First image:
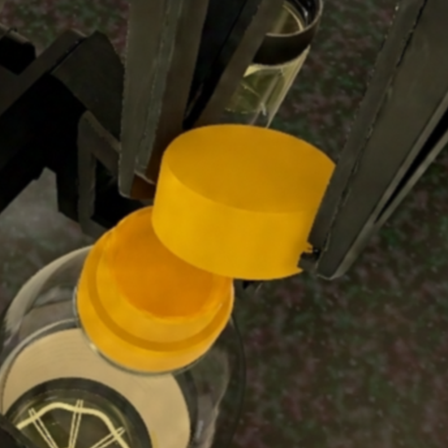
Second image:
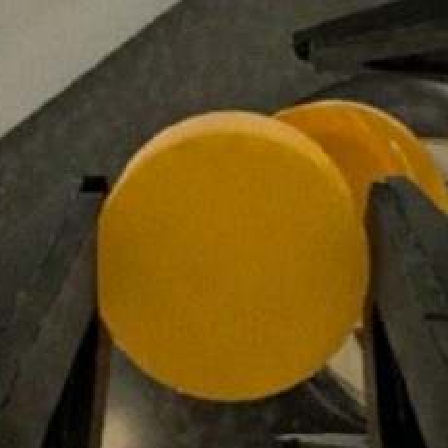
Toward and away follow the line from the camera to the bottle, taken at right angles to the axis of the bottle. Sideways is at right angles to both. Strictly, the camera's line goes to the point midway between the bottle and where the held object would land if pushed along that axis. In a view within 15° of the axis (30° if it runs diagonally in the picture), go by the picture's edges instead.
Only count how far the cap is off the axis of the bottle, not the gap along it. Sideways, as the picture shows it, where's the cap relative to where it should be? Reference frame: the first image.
Too far right
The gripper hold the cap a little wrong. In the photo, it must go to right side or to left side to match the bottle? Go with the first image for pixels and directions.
Left side
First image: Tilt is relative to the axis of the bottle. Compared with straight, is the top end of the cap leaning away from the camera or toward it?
Away
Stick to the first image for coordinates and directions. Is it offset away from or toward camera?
Away
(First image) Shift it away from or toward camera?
Toward
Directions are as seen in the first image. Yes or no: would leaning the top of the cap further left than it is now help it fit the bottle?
no
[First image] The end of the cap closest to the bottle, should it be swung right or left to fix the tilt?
It should be swung left.
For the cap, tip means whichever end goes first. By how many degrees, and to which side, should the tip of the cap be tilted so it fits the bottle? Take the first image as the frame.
13° to the left
